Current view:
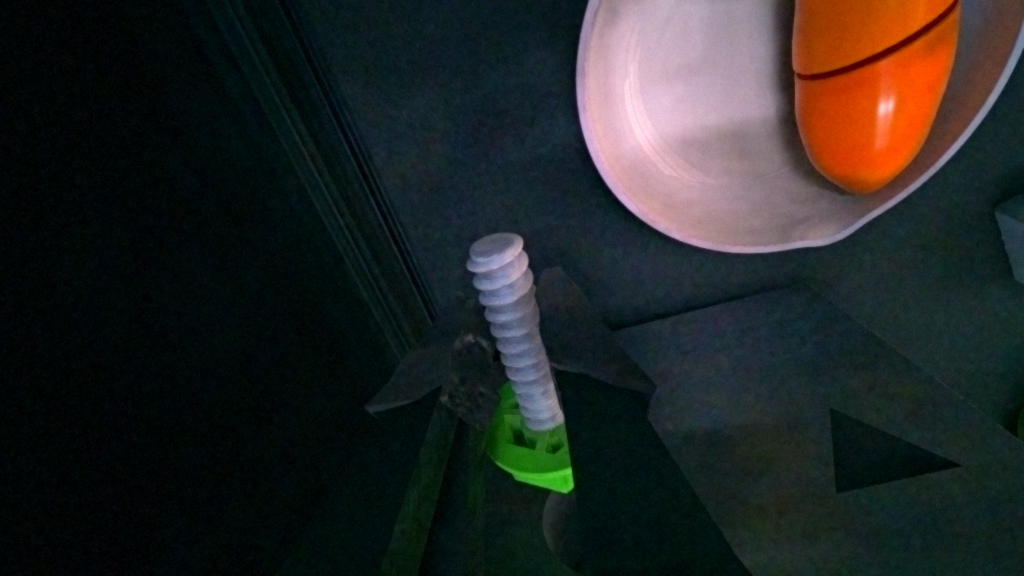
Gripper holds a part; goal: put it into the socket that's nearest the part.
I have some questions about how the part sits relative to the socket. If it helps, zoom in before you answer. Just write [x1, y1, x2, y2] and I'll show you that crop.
[320, 96, 800, 576]
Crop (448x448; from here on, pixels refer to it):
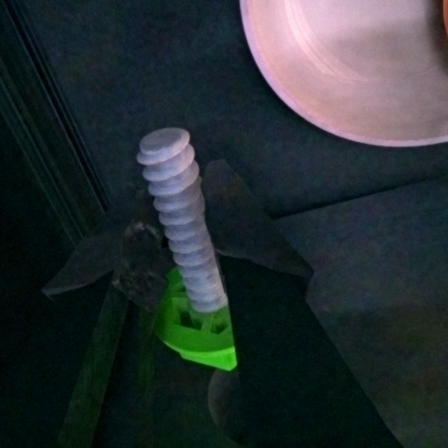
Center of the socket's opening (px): [266, 389]
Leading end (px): [221, 327]
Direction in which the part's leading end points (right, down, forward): [0.26, 0.81, 0.52]
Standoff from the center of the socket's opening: 26.3 mm
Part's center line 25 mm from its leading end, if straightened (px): [199, 256]
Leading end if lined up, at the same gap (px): [248, 326]
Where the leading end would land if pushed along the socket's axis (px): [241, 389]
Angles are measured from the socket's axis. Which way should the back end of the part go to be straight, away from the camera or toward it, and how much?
Away from the camera, 5 degrees.
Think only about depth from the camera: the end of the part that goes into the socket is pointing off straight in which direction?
Away from the camera
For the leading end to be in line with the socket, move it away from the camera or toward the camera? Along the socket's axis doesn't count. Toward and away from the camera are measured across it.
Toward
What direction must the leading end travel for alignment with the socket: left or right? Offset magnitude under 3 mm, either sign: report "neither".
Right
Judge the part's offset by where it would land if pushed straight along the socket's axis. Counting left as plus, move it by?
-7.0 mm
